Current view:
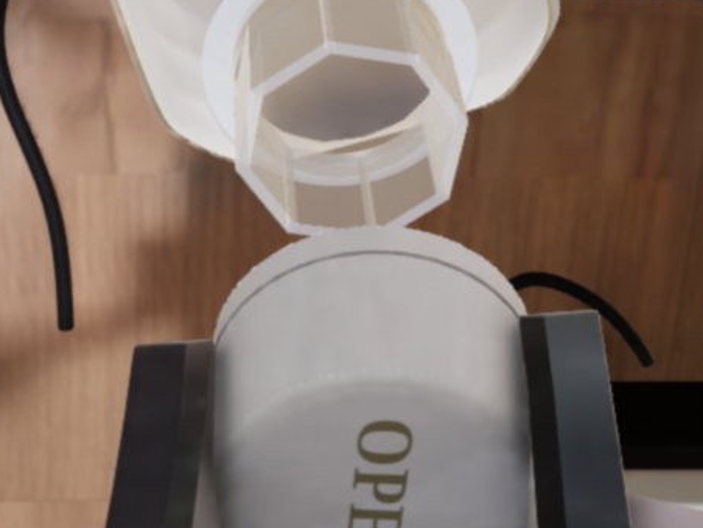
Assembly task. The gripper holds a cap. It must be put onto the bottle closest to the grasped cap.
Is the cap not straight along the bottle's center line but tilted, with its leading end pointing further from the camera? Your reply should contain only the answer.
No
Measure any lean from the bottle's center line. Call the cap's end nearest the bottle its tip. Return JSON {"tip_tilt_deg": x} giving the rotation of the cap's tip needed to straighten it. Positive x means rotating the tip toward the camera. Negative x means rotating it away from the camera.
{"tip_tilt_deg": -4.6}
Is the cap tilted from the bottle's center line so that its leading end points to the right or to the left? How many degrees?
4.1° right
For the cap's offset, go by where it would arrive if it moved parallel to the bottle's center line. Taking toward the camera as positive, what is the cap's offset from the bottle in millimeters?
-6.5 mm
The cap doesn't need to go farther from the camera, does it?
No, it doesn't.
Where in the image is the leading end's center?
[372, 351]
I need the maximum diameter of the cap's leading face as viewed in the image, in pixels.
319
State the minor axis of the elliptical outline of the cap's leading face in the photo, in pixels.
245
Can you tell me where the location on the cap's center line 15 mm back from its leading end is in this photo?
[375, 459]
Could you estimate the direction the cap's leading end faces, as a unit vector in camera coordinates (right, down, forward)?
[-0.04, -0.55, 0.84]
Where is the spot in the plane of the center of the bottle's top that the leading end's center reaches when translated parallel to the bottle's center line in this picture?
[352, 197]
